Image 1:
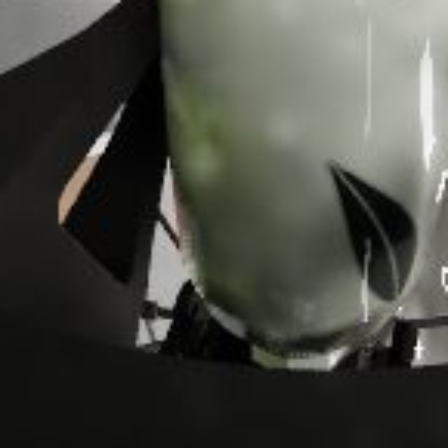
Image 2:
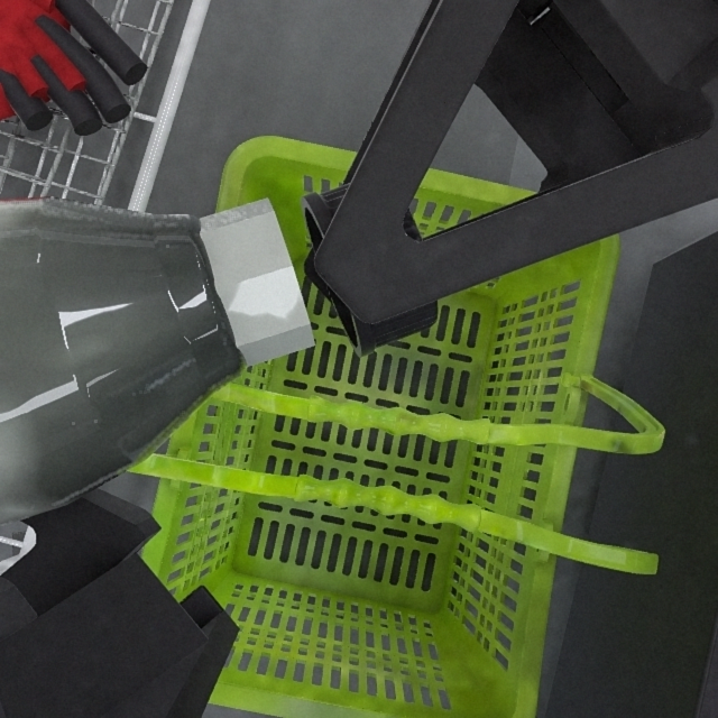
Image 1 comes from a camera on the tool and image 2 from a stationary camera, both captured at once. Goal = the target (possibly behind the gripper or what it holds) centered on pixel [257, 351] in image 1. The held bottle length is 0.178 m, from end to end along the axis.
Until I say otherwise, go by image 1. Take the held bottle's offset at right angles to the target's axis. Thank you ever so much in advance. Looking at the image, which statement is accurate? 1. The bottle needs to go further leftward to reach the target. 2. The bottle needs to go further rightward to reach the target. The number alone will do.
1
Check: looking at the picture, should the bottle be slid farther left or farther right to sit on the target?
Farther left
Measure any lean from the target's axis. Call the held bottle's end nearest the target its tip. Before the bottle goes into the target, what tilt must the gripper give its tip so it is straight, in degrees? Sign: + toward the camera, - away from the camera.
-3°
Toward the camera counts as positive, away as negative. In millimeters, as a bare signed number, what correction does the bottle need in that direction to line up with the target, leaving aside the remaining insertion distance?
0.9
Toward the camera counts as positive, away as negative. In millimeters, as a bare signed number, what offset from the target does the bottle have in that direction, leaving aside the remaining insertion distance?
-0.9
